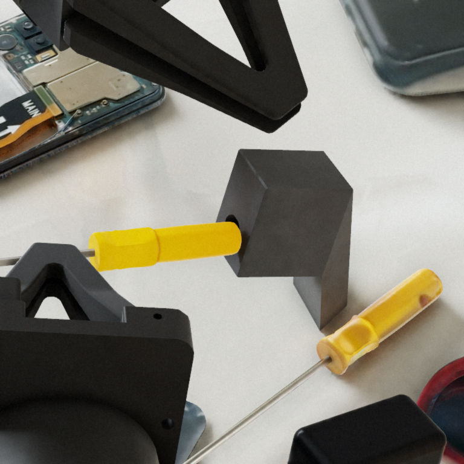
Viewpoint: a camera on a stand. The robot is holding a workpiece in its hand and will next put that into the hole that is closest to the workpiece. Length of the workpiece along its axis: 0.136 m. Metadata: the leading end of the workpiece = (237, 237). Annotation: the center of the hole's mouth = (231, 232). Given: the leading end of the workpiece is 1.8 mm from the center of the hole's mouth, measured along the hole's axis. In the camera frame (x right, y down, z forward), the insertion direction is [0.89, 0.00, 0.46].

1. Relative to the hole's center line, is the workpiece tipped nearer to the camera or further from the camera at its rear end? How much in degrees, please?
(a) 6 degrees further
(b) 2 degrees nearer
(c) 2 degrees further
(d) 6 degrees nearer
a
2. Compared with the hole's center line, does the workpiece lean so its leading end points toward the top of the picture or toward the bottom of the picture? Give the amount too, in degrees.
Up, 6 degrees
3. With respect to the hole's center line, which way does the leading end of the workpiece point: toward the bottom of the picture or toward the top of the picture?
Up
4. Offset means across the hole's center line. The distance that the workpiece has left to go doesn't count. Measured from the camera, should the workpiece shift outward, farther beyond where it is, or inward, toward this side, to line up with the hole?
Outward
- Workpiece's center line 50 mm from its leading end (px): (97, 252)
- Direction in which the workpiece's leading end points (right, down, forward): [0.92, -0.10, 0.37]
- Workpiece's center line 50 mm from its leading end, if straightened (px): (102, 237)
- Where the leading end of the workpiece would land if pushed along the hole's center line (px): (241, 237)
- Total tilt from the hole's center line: 8 degrees
